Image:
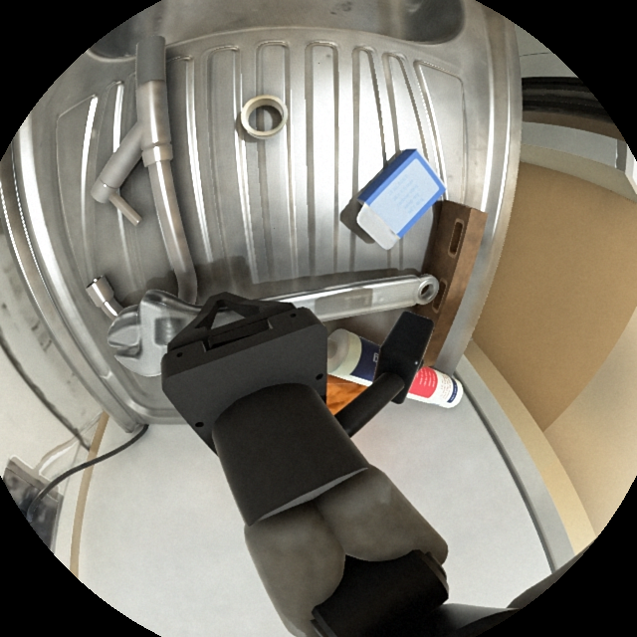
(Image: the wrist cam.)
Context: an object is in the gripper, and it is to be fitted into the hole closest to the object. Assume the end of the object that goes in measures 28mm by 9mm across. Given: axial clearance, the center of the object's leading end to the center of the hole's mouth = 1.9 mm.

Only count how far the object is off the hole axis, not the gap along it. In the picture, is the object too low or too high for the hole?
It's too high in the picture.
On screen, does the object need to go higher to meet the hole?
No
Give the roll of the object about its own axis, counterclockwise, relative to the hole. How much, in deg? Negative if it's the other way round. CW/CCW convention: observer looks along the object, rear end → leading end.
-1
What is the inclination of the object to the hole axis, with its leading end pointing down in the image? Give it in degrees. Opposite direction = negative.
-7
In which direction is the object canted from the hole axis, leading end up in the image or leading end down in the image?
Up
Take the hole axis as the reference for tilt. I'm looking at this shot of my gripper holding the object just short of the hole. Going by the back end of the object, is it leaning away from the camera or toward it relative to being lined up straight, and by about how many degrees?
Toward the camera, 2°
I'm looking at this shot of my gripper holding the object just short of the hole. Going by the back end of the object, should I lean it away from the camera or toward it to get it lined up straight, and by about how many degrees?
Away from the camera, 2°
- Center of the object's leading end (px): (436, 287)
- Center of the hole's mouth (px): (439, 295)
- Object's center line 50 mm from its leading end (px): (392, 294)
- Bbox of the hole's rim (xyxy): [433, 281, 445, 309]
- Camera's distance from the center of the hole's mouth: 24.1 cm
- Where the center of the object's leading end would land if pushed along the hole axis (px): (438, 287)
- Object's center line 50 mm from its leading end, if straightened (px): (391, 287)
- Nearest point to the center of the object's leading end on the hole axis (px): (437, 295)
